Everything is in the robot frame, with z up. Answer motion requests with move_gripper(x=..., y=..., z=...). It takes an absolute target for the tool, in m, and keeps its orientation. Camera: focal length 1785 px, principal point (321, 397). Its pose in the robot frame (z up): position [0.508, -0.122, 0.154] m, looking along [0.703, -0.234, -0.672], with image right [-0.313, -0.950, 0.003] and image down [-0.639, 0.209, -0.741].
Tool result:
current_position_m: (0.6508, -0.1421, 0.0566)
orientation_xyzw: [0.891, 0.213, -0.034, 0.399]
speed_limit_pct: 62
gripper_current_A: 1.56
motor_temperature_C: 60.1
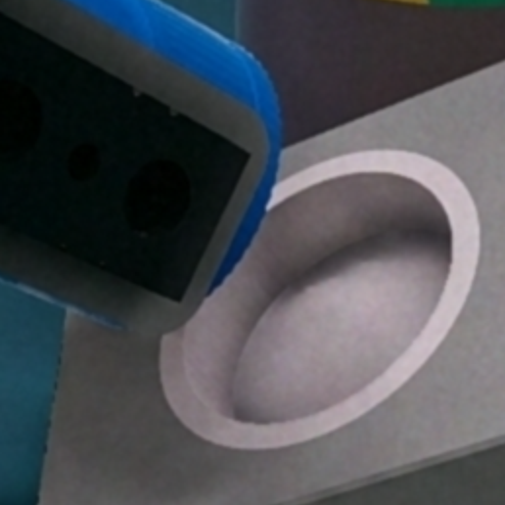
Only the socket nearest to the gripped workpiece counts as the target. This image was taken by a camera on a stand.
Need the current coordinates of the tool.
(0.6508, -0.1421, 0.0566)

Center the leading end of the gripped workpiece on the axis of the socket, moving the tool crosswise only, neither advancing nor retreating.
move_gripper(x=0.6418, y=-0.1466, z=0.0596)
